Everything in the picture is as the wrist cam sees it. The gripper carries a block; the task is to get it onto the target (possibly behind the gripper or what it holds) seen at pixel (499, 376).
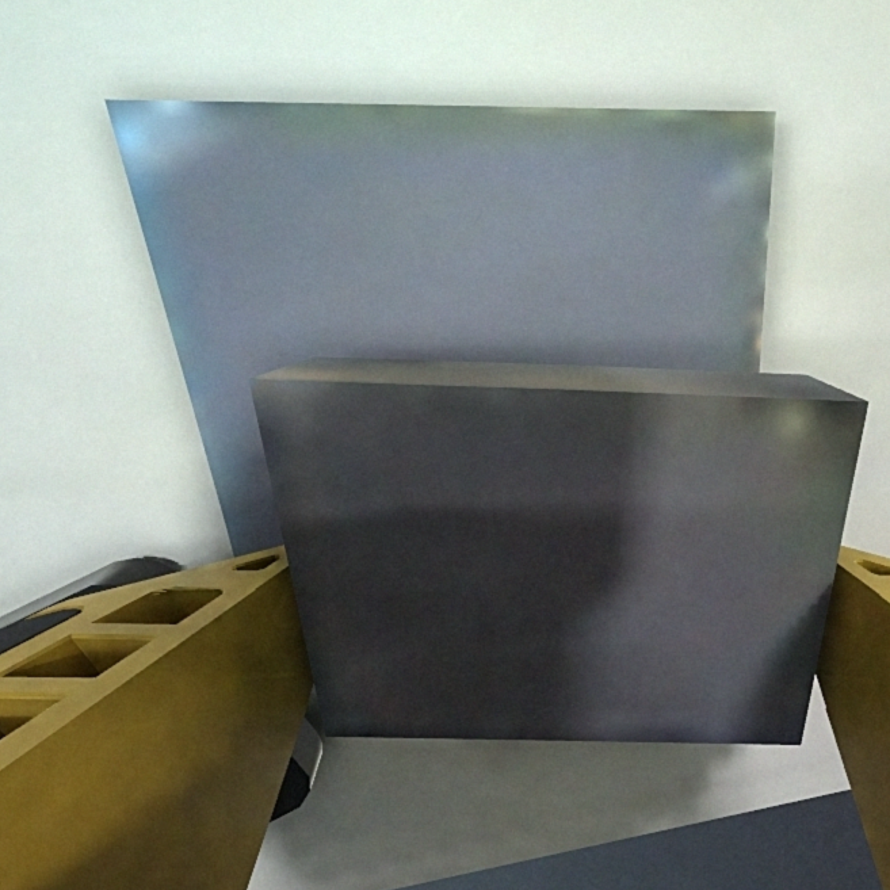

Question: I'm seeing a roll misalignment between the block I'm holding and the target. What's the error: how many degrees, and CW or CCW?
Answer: 3.5° CW

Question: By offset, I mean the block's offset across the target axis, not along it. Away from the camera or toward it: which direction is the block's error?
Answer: Away from the camera.

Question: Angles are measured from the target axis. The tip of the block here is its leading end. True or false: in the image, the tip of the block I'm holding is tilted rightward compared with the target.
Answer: True

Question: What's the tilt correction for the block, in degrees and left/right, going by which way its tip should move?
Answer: 11.0° left
